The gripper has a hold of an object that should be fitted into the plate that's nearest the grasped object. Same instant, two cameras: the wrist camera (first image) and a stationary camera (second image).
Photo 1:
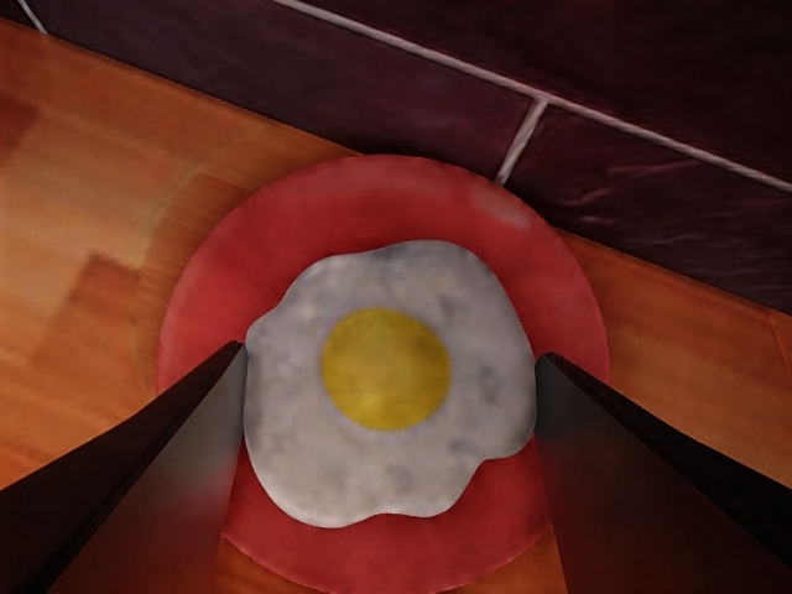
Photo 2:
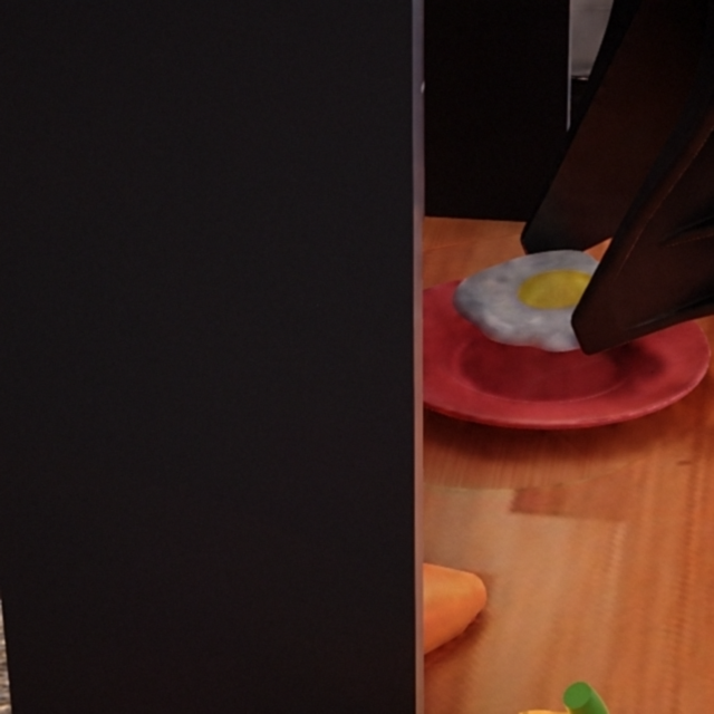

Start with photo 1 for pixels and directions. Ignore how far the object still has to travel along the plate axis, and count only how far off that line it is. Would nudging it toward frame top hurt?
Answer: No

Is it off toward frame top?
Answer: No

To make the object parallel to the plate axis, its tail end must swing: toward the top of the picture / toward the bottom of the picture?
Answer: down

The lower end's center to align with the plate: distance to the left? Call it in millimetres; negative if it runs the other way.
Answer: -2

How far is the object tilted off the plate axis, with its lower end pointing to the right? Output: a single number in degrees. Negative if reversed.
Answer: -1

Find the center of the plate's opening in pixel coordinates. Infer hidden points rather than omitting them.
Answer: (394, 358)

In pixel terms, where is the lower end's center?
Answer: (386, 375)

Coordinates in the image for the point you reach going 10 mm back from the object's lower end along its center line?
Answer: (389, 363)

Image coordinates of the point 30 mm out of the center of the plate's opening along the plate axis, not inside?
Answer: (405, 329)

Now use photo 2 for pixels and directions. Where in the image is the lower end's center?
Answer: (559, 310)

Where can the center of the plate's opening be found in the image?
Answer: (539, 342)

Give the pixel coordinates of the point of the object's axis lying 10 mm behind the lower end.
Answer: (557, 277)

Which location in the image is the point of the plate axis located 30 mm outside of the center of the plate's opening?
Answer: (541, 244)

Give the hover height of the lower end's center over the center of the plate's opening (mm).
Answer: 10

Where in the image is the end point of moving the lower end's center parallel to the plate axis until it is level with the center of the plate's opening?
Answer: (558, 343)

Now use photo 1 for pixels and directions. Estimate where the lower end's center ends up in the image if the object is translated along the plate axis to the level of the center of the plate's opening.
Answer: (383, 382)
